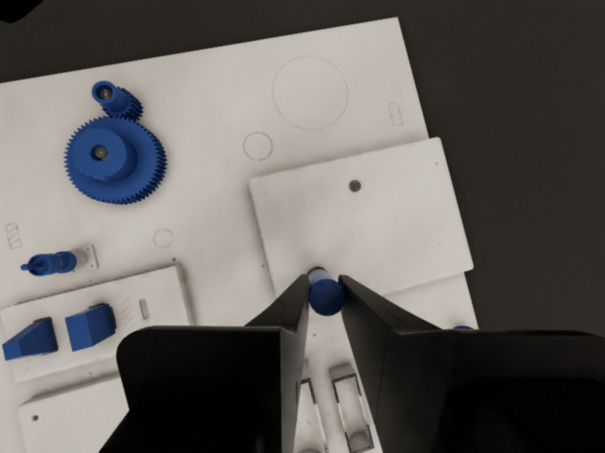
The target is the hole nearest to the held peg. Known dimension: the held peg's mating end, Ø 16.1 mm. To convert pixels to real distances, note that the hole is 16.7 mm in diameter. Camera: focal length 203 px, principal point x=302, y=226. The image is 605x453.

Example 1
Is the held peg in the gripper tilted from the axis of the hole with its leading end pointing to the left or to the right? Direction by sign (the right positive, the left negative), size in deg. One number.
5
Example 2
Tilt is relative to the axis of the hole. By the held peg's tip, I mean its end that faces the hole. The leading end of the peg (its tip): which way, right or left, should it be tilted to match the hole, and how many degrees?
Left, 5°
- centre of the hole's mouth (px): x=317, y=278
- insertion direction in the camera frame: [-0.07, 0.04, 1.00]
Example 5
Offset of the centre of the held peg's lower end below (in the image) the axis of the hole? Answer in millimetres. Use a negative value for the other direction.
0.1
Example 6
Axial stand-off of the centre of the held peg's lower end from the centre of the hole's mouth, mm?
Unclear when looking along the axis: probably 2 to 18 mm. A look from the side would help.
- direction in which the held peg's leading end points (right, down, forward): [0.02, 0.12, 0.99]
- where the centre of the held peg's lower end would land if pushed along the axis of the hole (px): x=317, y=278
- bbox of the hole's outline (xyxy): [306, 266, 329, 290]
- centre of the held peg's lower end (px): x=319, y=281
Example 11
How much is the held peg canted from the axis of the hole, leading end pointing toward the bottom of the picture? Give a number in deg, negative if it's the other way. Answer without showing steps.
5
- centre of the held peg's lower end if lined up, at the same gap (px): x=319, y=280
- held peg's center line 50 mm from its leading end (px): x=326, y=297
